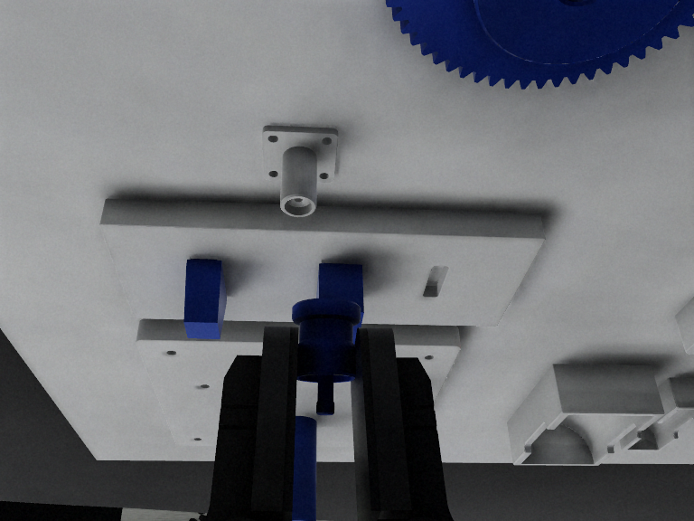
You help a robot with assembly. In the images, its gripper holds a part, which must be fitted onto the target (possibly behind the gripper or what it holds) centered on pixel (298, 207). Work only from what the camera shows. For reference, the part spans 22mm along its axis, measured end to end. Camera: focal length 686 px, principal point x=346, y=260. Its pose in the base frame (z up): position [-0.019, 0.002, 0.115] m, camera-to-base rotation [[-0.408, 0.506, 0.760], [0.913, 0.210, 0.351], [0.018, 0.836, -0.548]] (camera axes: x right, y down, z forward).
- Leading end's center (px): x=326, y=306
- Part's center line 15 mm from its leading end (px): x=325, y=377
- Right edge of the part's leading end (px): x=360, y=306
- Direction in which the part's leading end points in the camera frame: [0.00, -0.95, 0.31]
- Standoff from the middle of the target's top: 24 mm
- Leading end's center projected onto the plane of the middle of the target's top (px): x=326, y=215
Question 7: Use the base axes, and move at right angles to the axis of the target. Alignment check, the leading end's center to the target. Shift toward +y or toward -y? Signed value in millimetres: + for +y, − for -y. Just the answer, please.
-7
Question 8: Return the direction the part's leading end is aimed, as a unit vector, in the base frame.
[-0.25, -0.09, -0.96]
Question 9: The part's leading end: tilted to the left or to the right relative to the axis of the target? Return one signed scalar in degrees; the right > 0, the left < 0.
0
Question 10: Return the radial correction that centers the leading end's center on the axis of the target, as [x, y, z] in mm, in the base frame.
[-0.5, -7.1, 0.0]
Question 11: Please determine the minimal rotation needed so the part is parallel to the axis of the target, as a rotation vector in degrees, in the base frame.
[5, -14, 0]
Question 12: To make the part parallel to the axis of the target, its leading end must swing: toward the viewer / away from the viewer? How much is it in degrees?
15° away
